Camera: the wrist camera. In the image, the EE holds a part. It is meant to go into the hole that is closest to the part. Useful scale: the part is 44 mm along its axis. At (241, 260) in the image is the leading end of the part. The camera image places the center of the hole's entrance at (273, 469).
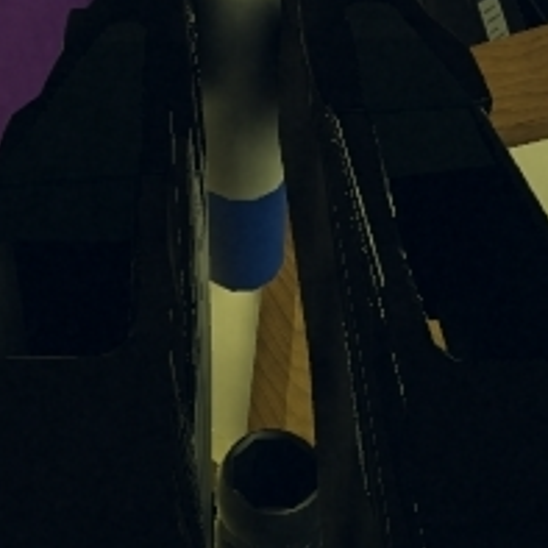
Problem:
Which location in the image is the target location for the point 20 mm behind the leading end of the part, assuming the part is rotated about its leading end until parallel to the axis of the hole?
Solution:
(245, 111)

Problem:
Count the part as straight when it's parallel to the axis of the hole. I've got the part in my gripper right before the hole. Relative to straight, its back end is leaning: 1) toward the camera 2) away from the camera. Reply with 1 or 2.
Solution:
1

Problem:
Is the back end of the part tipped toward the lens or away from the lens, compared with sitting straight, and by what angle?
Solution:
Toward the lens, 11.1°

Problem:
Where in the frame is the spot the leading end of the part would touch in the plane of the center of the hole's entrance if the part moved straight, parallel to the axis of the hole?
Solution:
(235, 455)

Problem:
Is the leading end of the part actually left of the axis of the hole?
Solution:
Yes

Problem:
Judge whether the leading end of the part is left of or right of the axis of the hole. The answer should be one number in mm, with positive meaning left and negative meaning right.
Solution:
4.7

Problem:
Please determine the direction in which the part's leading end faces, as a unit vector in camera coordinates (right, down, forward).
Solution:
[-0.03, 0.59, 0.80]

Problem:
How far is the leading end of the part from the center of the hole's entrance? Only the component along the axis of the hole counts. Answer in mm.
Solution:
34.9 mm

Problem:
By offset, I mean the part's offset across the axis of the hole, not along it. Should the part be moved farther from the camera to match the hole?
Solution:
No

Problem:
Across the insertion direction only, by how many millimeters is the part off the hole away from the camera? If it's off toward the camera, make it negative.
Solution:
+1.8 mm

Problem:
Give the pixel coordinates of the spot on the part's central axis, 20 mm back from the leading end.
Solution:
(241, 141)
